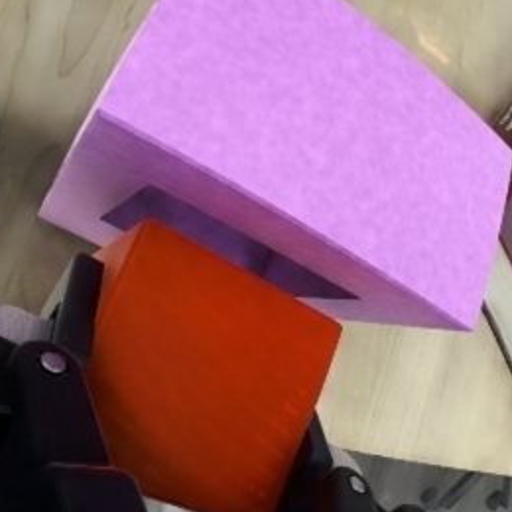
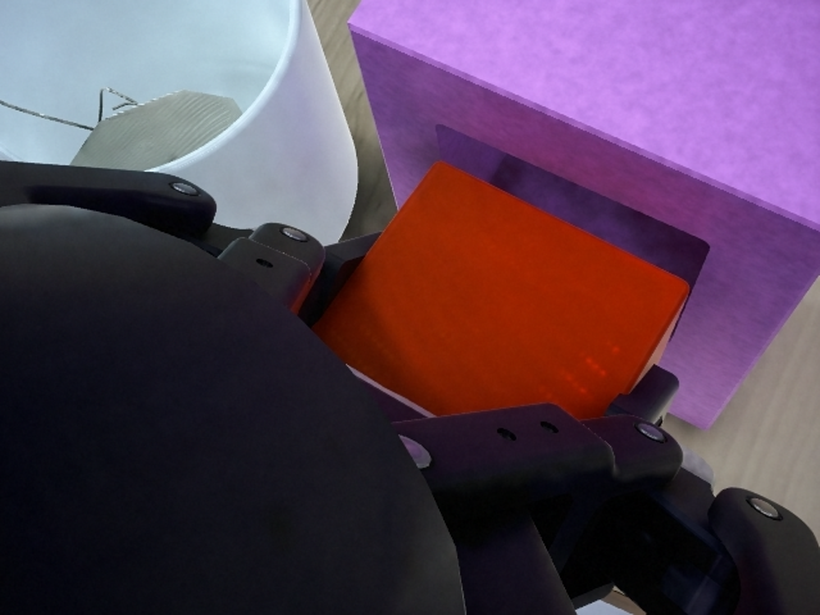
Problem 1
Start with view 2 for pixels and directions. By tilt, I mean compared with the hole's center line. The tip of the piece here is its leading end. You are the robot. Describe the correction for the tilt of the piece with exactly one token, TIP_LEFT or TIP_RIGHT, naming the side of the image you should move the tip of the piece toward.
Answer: TIP_LEFT

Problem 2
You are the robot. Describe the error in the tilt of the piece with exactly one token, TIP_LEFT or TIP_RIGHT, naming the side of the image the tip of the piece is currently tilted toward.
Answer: TIP_RIGHT

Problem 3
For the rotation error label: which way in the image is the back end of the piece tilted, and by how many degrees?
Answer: Left, 3°

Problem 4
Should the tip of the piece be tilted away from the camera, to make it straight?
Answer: No

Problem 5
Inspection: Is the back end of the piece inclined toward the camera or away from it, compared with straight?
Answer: The back end is inclined 6° toward the camera.

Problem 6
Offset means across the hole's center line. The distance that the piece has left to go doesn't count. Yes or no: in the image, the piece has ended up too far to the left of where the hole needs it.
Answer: No

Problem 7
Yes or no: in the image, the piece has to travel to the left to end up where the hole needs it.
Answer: Yes

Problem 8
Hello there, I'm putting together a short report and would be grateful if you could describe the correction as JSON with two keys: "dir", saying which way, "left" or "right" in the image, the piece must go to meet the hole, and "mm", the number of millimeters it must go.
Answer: {"dir": "left", "mm": 2}

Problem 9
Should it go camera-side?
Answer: Yes.
